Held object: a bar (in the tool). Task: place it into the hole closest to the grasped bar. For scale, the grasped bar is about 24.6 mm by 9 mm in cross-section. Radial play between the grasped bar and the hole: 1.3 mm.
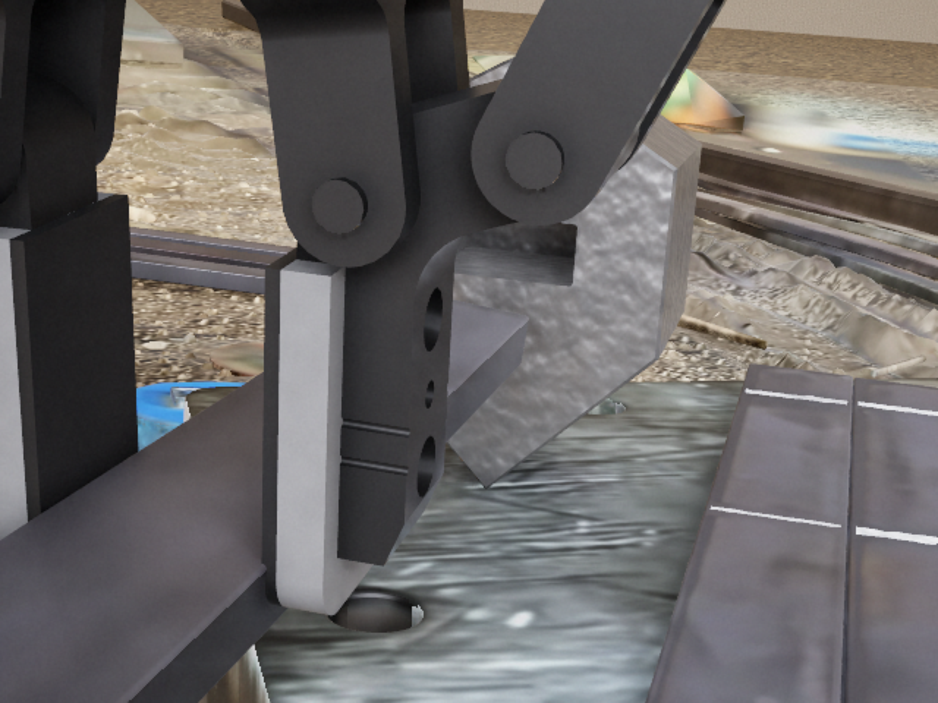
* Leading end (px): [458, 325]
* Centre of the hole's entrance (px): [503, 247]
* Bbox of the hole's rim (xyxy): [430, 209, 577, 286]
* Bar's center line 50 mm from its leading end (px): [365, 401]
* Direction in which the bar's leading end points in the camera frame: [0.26, -0.23, 0.94]
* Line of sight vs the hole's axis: 16°
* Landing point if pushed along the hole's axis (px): [487, 299]

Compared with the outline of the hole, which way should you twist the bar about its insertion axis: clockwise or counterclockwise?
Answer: Twist it counterclockwise.

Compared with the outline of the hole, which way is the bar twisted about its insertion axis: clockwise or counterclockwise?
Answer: It's twisted clockwise.

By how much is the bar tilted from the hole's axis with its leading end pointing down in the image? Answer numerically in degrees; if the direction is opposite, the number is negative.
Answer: 0

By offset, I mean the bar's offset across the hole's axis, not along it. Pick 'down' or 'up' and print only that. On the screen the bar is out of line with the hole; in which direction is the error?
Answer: down

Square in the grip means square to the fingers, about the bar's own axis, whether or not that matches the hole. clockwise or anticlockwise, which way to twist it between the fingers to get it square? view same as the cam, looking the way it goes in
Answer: anticlockwise

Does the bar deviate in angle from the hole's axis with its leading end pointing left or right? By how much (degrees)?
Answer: Right, 1°
